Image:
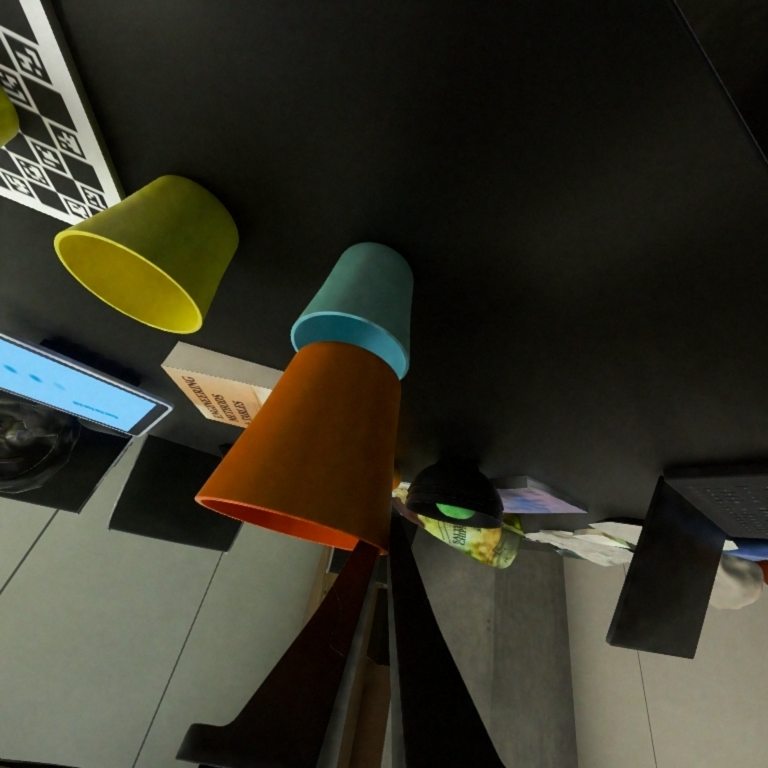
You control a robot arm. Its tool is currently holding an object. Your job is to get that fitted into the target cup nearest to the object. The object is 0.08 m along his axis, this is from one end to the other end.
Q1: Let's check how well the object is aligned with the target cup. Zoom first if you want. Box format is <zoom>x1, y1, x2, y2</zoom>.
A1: <zoom>130, 230, 530, 630</zoom>
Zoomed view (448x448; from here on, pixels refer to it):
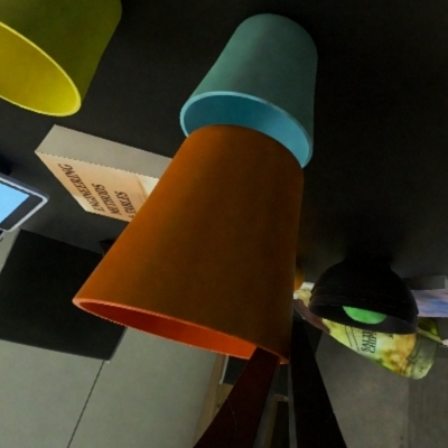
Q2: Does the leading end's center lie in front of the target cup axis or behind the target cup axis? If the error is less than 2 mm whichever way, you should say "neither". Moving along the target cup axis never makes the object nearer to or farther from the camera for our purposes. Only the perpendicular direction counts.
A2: in front
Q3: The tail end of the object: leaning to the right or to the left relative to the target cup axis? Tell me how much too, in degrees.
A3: left, 1.5 degrees
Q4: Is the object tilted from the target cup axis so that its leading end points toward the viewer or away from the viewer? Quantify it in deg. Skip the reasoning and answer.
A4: away, 3.2 degrees
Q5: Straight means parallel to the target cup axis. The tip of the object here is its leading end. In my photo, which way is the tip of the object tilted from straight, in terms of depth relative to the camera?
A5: Away from the camera
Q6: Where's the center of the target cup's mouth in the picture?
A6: (245, 140)
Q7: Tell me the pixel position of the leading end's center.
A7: (245, 161)
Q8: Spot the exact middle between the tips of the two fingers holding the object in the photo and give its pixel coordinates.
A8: (290, 324)
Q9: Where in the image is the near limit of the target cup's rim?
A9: (258, 101)
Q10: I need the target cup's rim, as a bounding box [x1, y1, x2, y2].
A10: [183, 95, 308, 174]
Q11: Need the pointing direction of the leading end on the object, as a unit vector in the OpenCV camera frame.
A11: [0.22, -0.81, 0.54]
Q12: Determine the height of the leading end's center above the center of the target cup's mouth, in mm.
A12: 25.8 mm
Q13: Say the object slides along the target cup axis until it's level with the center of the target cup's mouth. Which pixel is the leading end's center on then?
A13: (258, 120)
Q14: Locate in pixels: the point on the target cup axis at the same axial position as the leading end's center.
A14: (233, 178)
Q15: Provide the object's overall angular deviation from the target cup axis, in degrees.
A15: 3.5 degrees
